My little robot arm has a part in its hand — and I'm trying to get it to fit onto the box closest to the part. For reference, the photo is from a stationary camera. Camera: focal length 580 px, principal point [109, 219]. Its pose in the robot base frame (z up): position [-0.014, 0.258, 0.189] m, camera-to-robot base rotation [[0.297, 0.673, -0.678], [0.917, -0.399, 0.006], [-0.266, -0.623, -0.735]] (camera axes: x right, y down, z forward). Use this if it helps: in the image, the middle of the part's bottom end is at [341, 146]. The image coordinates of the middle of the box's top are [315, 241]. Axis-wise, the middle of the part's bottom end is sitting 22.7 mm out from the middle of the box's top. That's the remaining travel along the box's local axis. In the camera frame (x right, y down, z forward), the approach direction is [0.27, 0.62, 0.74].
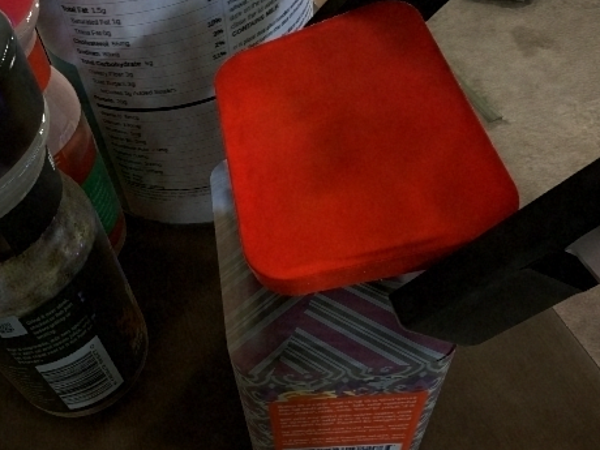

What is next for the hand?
Tilt the part's top 9 deg right and 6 deg away from the camera, pivoting on its leading end. Move the part 5.0 mm left and 7.6 mm towards the camera. Then guide it straight on.
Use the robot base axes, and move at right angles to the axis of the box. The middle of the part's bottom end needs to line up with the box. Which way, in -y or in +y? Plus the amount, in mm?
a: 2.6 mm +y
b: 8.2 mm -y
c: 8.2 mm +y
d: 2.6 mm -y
b
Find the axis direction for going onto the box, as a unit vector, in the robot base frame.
[0.00, 0.00, -1.00]
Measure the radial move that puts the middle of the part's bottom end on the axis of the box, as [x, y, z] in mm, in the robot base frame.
[3.9, -8.2, 0.0]
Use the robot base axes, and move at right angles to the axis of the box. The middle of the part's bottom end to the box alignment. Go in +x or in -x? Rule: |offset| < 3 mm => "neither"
+x
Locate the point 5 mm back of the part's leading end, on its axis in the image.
[337, 130]
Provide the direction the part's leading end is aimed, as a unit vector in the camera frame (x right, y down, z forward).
[0.43, 0.54, 0.73]
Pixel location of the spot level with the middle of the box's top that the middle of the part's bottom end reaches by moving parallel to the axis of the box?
[338, 216]
